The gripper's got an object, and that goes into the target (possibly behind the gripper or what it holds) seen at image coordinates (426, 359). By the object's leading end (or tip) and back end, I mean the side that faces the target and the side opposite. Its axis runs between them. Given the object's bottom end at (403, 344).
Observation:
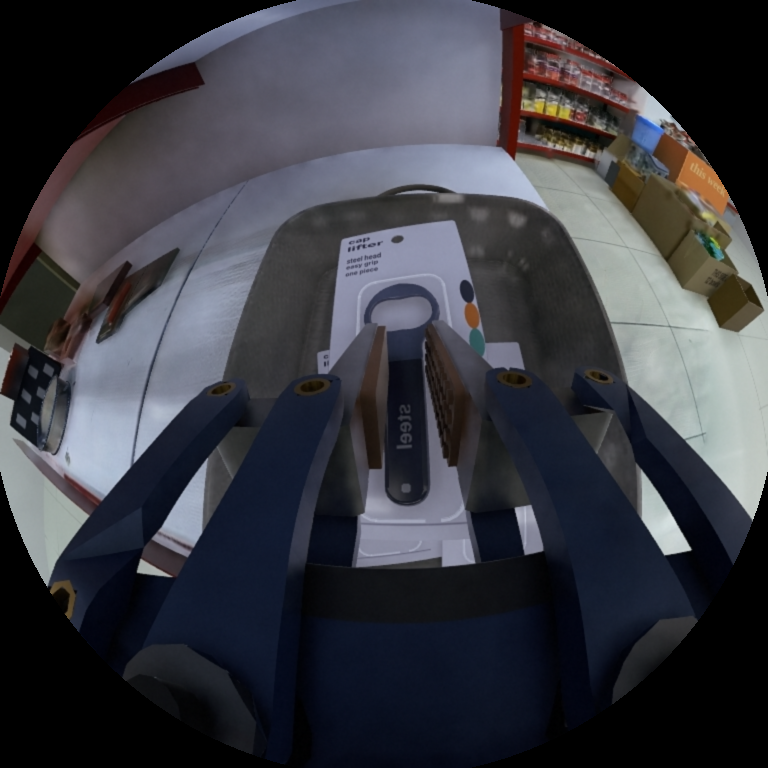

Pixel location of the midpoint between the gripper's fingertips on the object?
(406, 351)

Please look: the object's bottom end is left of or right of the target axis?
left

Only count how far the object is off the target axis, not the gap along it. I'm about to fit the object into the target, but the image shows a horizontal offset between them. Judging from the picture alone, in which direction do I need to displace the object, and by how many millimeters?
Right, 9.8 mm.

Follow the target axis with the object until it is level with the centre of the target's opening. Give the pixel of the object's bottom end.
(406, 359)

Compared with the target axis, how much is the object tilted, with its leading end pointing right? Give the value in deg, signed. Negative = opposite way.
6

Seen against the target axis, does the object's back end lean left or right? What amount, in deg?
left, 6°

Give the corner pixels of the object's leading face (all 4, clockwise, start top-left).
(341, 240), (454, 221), (502, 535), (324, 534)

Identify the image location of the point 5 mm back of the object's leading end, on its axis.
(401, 339)

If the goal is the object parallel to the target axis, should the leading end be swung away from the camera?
no

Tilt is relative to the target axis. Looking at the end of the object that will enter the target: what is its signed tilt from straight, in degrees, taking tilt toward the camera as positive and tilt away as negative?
-2°

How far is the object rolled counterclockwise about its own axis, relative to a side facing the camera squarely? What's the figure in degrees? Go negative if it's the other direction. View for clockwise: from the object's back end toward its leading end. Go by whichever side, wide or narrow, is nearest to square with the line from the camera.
-16

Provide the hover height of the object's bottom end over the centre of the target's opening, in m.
0.0151 m

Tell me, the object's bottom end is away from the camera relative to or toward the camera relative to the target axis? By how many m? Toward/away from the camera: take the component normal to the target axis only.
away, 0.0001 m

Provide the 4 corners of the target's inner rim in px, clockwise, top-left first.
(287, 213), (547, 204), (621, 624), (210, 611)
